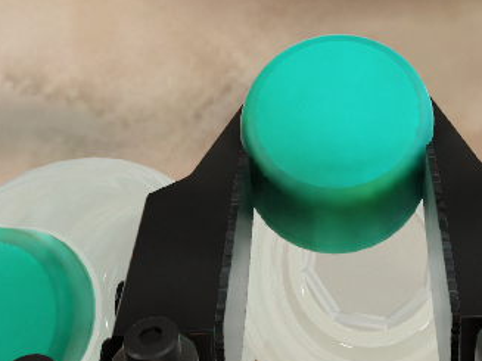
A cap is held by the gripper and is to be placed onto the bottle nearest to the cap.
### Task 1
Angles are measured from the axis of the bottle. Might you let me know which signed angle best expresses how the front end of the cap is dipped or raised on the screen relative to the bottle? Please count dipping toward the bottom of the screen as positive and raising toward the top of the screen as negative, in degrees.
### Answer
+22°
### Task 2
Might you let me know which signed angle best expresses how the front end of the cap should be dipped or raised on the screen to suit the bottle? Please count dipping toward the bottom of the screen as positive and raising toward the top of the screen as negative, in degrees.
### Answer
-22°
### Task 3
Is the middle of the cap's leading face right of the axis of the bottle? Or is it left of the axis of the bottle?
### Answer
left
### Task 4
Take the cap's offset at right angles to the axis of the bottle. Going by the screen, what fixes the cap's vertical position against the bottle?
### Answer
Bring it lower
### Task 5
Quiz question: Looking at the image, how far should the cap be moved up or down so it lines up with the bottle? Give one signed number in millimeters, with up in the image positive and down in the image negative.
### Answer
-14 mm
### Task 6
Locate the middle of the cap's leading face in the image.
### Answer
(337, 164)
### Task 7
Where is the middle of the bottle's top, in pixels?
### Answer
(371, 252)
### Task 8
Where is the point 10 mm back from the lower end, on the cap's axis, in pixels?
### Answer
(337, 134)
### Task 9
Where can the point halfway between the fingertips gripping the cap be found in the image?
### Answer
(337, 107)
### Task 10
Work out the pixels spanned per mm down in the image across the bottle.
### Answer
6.1
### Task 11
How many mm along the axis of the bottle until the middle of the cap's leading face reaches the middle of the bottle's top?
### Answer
Unclear when looking along the axis: roughly 8 to 29 mm. A look from the side would help.
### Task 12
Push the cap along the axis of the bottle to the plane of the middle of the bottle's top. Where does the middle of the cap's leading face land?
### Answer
(340, 172)
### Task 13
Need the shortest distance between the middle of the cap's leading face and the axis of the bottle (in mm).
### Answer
15
